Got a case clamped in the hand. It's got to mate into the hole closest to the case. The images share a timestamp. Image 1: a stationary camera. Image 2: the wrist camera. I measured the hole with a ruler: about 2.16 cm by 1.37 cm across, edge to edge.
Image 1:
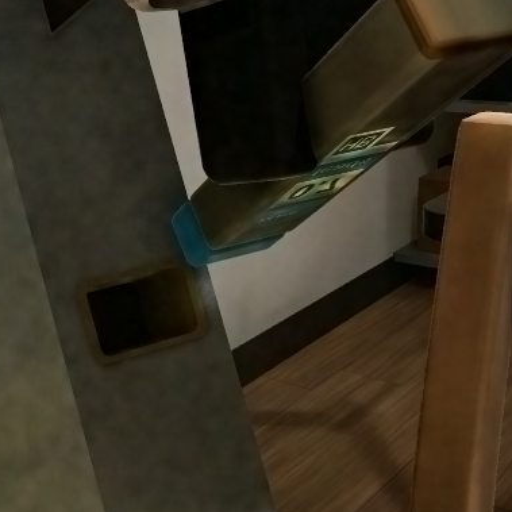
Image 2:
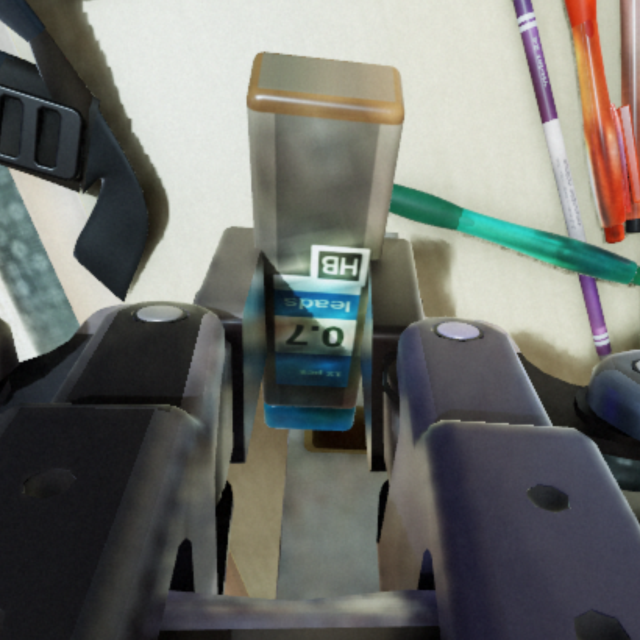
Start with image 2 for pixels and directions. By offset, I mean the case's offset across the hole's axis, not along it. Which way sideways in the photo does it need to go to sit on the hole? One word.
right
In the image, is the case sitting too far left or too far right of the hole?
Left
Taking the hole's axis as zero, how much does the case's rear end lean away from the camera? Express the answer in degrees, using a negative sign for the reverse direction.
-12
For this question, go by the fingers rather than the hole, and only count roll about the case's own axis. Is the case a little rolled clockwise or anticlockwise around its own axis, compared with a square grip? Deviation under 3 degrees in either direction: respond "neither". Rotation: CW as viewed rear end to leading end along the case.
neither
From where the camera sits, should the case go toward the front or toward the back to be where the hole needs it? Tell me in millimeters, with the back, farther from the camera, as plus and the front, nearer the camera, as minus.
+10.5 mm
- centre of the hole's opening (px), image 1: [143, 309]
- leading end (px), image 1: [218, 234]
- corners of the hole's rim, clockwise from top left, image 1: [84, 287], [181, 263], [200, 330], [103, 358]
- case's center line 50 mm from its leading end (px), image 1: [366, 100]
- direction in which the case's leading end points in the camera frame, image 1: [-0.35, 0.39, 0.85]
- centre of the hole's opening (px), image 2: [356, 429]
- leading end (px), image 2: [309, 411]
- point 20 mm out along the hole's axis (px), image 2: [364, 368]
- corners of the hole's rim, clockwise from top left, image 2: [313, 407], [396, 411], [401, 451], [312, 448]
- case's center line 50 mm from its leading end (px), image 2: [319, 231]
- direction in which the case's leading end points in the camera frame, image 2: [-0.13, 0.58, 0.80]
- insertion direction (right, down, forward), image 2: [-0.12, 0.73, 0.67]
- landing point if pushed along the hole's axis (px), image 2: [306, 456]
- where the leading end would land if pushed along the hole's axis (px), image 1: [182, 249]
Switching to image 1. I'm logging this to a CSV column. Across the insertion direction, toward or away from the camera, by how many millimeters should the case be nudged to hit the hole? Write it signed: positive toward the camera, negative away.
12.7
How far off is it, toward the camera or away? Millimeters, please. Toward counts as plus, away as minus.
-12.7 mm
